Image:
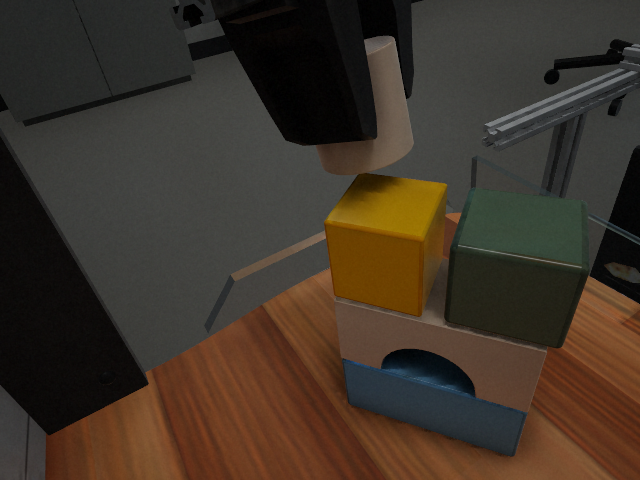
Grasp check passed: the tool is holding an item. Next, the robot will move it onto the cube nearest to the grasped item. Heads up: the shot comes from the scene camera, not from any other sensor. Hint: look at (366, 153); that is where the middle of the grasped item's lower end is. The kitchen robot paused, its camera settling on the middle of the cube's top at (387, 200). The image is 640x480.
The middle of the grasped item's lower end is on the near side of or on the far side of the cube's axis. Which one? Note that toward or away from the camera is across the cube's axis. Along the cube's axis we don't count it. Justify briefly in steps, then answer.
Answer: Leading end at (366, 153), cube at (387, 200)
Gap along the axis ≈ 6.4 mm
Pushed straight on, it lands at (367, 171)
Its miss has a component of 29.6 px to the far side
Scale that way ≈ 1.73 px/mm
Offset = 29.6 / 1.73 = 17.1 mm
Answer: Far side
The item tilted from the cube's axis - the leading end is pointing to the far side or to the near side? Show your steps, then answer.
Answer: Leading end at (366, 153)
10 mm back along its center line: (359, 122)
If it were straight, that would be at (365, 122)
The difference has a component of 1.1 px to the far side
At about 1.38 px/mm, that's 1.1 / 1.38 = 0.8 mm
Its upper end leans asin(0.8 / 10) = 5° that way, so its leading end points to the near side
Answer: Near side
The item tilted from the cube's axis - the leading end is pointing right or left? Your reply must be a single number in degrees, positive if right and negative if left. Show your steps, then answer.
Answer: Leading end at (366, 153)
10 mm back along its center line: (359, 122)
If it were straight, that would be at (365, 122)
The difference has a component of 5.9 px left
At about 3.43 px/mm, that's 5.9 / 3.43 = 1.7 mm
Its upper end leans asin(1.7 / 10) = 10° that way, so its leading end points right
Answer: 10
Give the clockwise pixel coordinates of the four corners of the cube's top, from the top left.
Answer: (359, 170), (448, 181), (423, 238), (321, 220)
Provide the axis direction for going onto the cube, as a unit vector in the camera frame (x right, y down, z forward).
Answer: [0.12, 0.79, 0.61]
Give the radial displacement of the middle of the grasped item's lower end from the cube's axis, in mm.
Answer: 17.9
